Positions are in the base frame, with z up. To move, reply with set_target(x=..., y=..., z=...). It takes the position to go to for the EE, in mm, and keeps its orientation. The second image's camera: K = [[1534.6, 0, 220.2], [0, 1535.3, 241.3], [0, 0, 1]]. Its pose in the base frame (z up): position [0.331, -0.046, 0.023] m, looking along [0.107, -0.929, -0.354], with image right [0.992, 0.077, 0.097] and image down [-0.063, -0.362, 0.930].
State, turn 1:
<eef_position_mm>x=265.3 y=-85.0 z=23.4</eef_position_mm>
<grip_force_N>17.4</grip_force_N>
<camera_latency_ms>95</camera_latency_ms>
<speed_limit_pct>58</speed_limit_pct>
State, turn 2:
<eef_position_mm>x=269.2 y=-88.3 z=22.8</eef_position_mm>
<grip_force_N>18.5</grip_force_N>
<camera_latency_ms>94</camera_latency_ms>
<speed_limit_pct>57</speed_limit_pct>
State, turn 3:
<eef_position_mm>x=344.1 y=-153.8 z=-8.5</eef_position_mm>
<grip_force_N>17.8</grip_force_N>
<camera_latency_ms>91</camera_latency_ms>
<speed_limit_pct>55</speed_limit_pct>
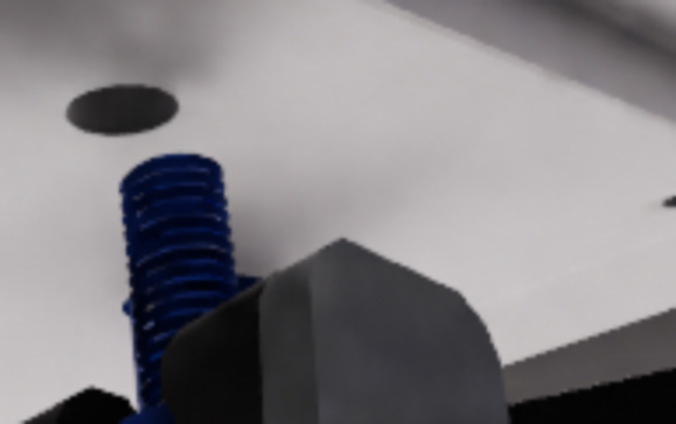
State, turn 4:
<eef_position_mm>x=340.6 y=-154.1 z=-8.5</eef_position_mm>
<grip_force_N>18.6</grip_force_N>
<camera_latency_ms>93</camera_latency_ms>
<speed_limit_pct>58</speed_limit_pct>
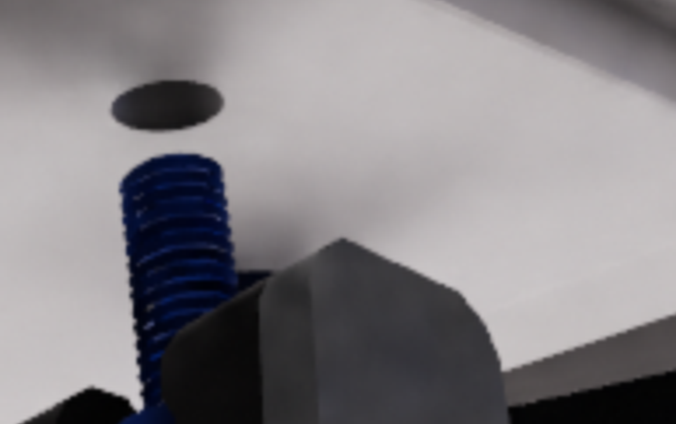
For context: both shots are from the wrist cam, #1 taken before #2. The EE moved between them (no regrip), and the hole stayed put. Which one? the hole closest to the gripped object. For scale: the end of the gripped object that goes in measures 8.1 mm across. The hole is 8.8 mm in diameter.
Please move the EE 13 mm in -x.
set_target(x=327.6, y=-154.1, z=-8.5)
